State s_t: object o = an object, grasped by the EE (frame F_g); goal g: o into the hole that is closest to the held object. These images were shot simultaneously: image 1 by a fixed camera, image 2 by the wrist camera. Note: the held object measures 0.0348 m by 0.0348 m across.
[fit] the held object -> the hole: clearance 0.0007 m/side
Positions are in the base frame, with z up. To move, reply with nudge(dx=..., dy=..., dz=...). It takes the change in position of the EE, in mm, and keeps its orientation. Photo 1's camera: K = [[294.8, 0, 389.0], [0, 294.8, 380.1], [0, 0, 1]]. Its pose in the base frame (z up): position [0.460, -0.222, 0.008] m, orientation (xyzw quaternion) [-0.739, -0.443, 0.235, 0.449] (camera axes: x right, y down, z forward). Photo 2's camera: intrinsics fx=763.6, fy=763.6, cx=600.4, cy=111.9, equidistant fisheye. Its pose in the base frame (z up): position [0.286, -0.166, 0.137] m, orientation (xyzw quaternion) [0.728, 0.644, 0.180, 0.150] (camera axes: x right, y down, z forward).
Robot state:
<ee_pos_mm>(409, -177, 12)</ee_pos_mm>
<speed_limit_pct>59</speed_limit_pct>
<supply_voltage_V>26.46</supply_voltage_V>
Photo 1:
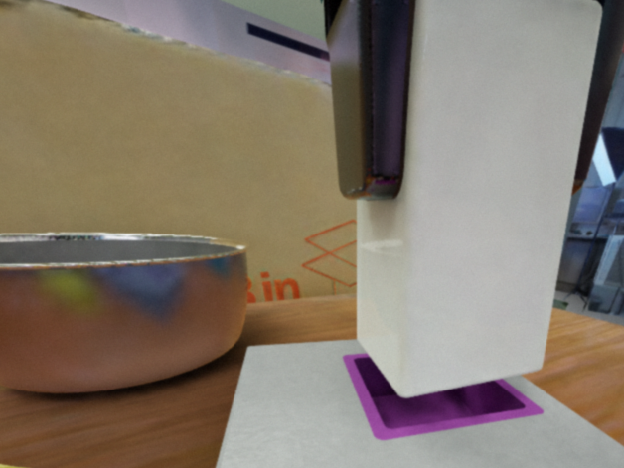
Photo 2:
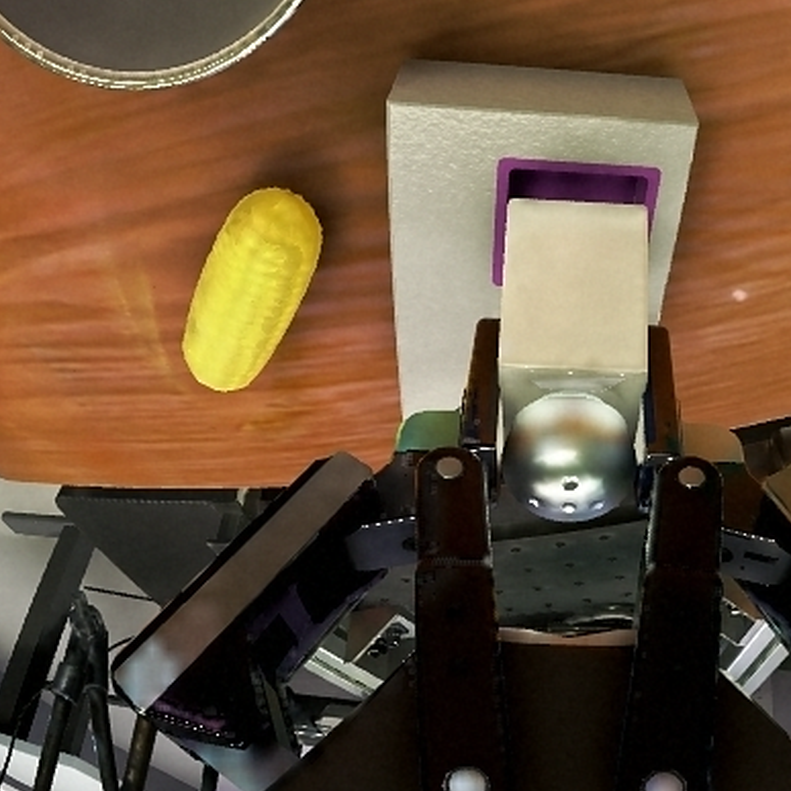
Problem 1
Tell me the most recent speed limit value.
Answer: 59%
